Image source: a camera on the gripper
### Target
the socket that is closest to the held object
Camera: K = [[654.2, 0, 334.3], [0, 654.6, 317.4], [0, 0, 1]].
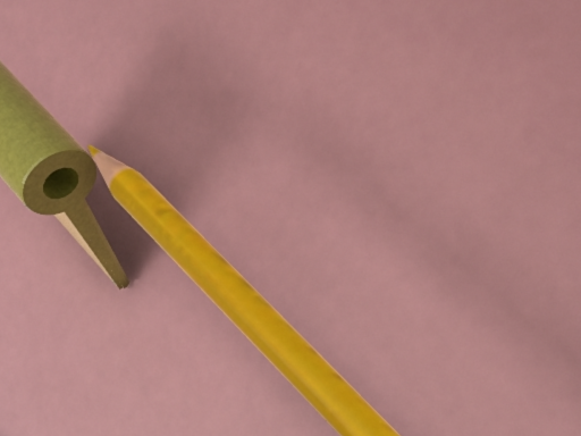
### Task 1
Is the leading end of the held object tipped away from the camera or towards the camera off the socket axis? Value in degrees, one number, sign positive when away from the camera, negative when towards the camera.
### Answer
+1
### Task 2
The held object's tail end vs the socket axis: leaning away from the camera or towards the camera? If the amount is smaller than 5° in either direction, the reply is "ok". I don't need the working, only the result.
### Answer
ok
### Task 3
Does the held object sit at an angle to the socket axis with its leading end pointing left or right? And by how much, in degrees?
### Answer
0°
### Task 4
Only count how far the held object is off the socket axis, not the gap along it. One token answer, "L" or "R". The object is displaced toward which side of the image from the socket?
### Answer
R
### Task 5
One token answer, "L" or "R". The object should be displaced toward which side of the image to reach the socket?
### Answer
L
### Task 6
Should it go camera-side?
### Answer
No.
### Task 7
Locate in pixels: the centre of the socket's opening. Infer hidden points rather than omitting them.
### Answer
x=61, y=183
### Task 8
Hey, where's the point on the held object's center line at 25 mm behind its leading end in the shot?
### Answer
x=158, y=217
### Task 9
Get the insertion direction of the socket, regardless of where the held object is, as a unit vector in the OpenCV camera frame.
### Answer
[-0.68, -0.67, 0.30]
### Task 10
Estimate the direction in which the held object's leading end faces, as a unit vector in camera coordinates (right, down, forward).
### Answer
[-0.68, -0.66, 0.31]
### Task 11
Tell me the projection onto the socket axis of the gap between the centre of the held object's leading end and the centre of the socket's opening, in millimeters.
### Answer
0.3
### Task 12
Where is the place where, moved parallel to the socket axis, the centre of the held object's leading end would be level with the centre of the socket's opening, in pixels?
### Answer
x=88, y=145
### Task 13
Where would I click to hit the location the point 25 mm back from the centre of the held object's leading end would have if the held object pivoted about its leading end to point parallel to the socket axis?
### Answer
x=158, y=219
